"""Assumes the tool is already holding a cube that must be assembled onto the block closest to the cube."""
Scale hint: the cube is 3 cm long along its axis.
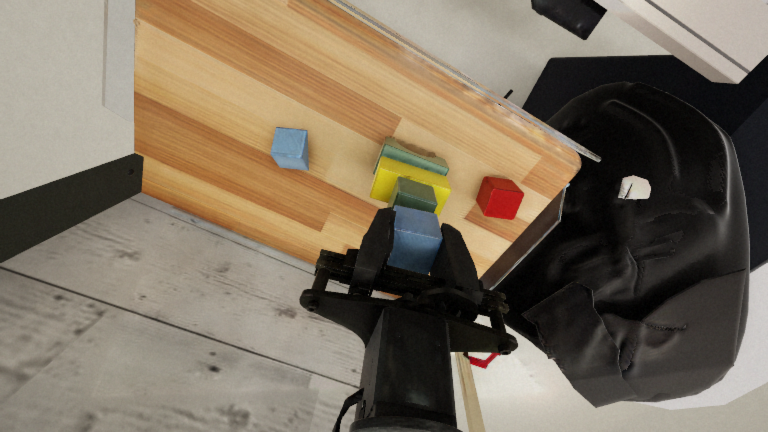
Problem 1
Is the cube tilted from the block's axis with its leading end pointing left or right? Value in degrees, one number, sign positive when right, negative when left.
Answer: 0
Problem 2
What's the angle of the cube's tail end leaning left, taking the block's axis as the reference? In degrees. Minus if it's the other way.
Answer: 0
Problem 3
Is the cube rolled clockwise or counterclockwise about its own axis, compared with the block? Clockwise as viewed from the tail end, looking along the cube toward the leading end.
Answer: Counterclockwise
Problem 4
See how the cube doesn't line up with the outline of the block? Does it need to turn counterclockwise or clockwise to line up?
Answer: clockwise
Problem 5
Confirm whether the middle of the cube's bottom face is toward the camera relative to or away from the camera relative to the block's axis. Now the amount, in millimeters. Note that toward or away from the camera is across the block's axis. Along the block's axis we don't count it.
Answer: 4 mm away
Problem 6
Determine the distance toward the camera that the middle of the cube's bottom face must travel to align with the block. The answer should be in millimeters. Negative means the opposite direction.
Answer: 4
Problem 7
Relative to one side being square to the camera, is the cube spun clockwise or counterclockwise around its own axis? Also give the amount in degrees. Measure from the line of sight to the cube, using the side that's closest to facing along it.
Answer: 18° clockwise
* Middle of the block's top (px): [410, 215]
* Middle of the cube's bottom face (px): [410, 226]
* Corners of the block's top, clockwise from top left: [397, 191], [438, 203], [422, 237], [384, 226]
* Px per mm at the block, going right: 1.4
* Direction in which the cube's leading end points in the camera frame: [0.06, -0.48, 0.88]
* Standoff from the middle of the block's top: 8 mm
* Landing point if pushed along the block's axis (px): [410, 220]
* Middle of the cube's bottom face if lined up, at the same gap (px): [411, 221]
